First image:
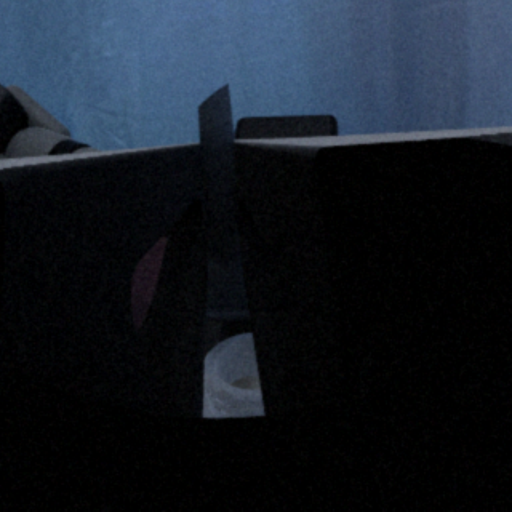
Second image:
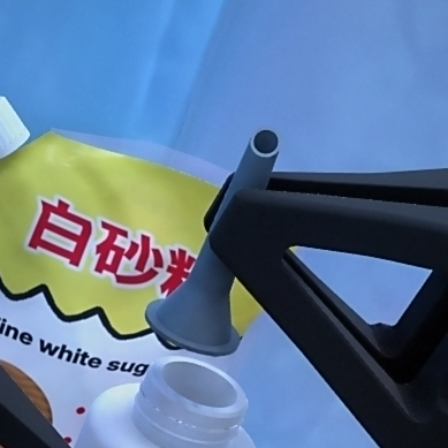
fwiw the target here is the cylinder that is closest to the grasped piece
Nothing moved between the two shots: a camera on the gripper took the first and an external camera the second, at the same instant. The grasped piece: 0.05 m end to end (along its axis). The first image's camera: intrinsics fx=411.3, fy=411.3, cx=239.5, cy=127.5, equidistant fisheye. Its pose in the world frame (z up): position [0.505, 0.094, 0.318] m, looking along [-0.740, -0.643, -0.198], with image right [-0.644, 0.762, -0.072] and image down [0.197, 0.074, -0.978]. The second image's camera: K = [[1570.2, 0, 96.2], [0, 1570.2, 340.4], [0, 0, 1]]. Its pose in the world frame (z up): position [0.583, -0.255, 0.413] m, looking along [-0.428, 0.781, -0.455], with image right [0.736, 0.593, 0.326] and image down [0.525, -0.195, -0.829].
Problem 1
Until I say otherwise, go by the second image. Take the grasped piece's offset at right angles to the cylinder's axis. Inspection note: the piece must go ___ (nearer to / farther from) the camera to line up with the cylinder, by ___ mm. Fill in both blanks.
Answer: Farther from, 6.7 mm
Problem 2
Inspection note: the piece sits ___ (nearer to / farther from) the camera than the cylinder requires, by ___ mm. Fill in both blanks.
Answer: Nearer to, 6.7 mm
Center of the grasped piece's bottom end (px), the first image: [229, 294]
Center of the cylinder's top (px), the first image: [253, 361]
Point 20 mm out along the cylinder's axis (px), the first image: [248, 297]
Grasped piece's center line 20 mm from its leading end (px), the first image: [223, 218]
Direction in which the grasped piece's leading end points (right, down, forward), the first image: [0.06, 0.98, 0.18]
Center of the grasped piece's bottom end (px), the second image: [191, 328]
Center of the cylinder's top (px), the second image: [199, 383]
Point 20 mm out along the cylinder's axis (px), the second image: [230, 312]
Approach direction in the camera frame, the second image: [-0.33, 0.83, 0.45]
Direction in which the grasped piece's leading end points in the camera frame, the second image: [-0.31, 0.84, 0.45]
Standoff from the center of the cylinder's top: 15.5 mm
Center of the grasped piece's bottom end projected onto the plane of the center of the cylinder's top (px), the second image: [168, 384]
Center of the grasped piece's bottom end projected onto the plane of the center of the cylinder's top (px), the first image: [234, 341]
